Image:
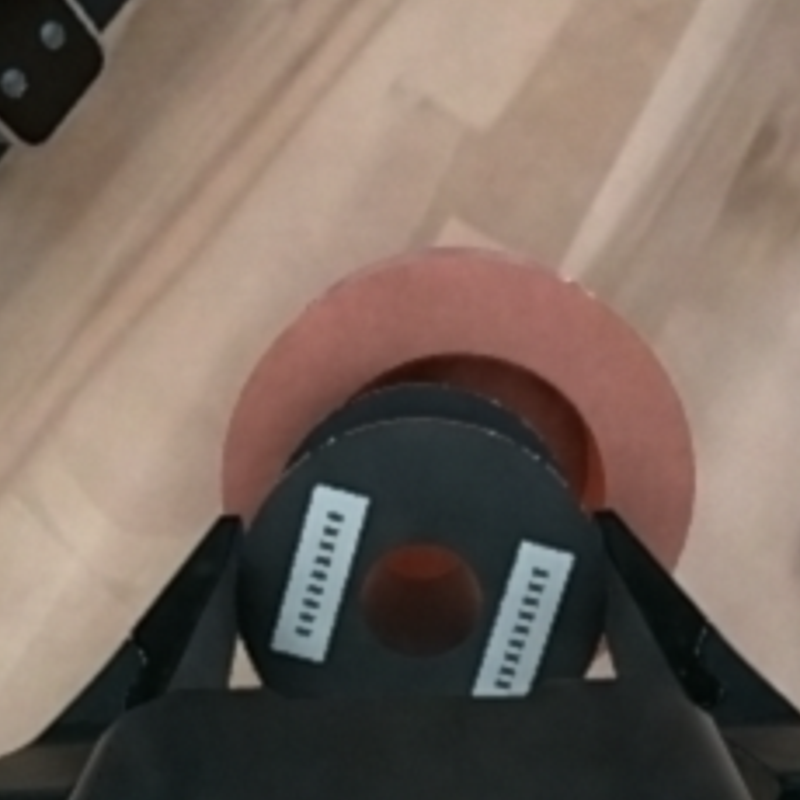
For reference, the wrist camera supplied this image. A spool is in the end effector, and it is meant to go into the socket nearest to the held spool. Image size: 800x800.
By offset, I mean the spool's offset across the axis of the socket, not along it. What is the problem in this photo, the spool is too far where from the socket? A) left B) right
A
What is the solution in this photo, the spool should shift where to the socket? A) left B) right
B
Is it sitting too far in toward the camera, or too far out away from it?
Too far out away from it
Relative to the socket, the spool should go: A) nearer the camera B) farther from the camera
A
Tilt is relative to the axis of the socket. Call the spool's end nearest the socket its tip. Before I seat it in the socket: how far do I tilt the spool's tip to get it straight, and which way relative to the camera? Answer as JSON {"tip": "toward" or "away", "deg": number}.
{"tip": "toward", "deg": 3.6}
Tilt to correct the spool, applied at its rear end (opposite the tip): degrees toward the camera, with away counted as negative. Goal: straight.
-3.6°
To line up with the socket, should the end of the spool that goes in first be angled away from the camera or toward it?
toward
